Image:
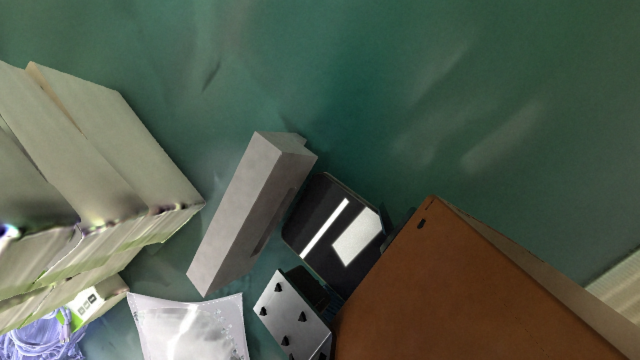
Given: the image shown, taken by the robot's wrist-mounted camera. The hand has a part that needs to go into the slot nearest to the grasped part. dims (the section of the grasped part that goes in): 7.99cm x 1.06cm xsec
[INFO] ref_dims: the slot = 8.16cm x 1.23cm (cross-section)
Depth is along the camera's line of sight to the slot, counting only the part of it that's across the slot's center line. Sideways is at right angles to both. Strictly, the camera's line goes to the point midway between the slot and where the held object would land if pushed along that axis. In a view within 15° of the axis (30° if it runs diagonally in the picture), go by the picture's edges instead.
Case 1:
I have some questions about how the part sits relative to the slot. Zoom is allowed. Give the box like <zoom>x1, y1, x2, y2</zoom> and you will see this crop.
<zoom>210, 100, 410, 300</zoom>
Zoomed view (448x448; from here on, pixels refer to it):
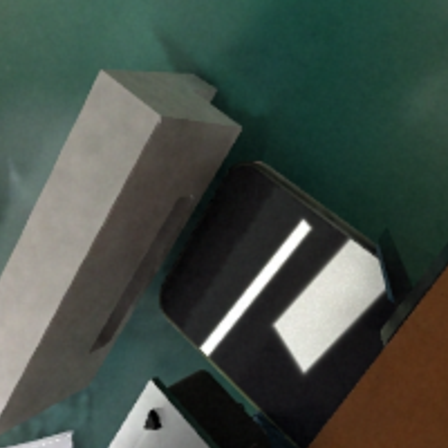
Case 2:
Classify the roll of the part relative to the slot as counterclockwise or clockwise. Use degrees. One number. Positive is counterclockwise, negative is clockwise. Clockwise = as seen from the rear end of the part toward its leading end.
-1
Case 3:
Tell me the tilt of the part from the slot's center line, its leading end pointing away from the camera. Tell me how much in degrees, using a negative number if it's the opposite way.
3
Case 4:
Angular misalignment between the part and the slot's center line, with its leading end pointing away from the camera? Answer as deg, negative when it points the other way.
3
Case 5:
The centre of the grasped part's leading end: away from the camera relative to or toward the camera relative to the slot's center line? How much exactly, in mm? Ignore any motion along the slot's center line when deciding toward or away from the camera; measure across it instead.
Unclear from this view: probably between 1.0 mm toward and 10.0 mm away. A closer look or another angle would help.
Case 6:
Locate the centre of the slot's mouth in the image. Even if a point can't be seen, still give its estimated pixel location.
x=140, y=277
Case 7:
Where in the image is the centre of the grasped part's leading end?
x=198, y=229
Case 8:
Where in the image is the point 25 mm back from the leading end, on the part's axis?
x=241, y=266
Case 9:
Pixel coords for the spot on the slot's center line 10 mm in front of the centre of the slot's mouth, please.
x=157, y=293
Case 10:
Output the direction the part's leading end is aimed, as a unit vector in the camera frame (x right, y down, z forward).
[-0.73, -0.56, 0.40]
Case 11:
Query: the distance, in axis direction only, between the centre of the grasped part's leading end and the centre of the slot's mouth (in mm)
2.9
